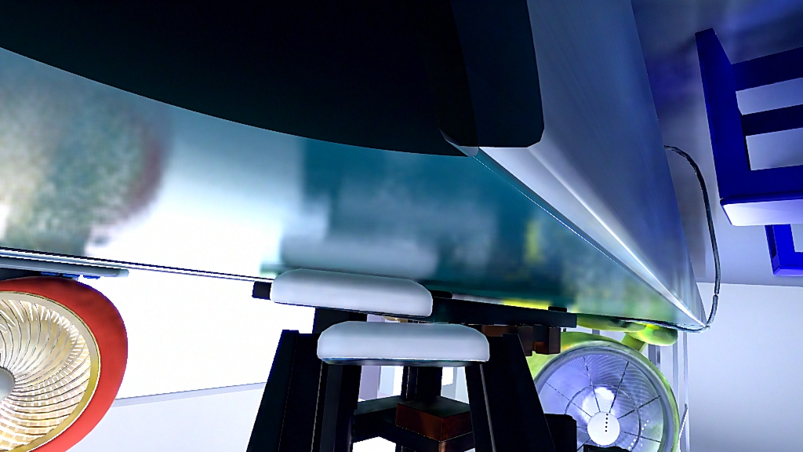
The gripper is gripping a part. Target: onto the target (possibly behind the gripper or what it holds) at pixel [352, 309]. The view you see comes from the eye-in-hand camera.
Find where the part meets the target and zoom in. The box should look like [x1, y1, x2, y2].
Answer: [160, 12, 600, 452]
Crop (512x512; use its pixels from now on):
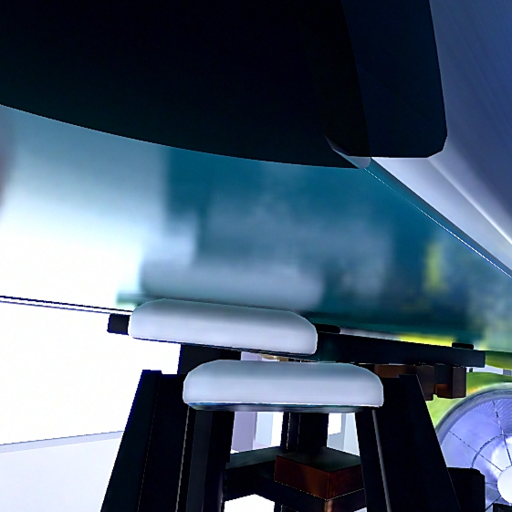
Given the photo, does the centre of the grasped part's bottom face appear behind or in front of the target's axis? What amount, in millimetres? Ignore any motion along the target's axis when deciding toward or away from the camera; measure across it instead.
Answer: Can't tell exactly from this view: probably between 9.0 mm in front and 8.0 mm behind. A closer look or another angle would help.
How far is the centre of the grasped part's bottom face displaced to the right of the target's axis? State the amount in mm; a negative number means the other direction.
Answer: 15.6
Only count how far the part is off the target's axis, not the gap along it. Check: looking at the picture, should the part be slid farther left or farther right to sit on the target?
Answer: Farther left
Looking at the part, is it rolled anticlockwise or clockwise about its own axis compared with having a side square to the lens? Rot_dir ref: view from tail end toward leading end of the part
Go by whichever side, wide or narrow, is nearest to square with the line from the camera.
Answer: Clockwise
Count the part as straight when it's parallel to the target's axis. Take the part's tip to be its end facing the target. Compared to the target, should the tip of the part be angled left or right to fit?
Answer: Right.
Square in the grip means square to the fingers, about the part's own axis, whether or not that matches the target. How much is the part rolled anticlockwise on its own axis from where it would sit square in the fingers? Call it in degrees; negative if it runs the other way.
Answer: -2
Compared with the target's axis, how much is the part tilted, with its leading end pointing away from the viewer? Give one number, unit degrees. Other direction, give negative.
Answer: 11
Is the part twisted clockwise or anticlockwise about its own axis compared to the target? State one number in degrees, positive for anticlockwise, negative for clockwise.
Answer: -1
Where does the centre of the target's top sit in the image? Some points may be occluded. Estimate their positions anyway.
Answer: [224, 346]
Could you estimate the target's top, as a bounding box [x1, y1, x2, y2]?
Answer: [129, 337, 314, 356]
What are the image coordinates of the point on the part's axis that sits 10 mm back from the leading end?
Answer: [279, 406]
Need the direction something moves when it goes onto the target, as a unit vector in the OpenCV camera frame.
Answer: [0.10, -0.98, 0.18]
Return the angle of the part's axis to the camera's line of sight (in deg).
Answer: 83°
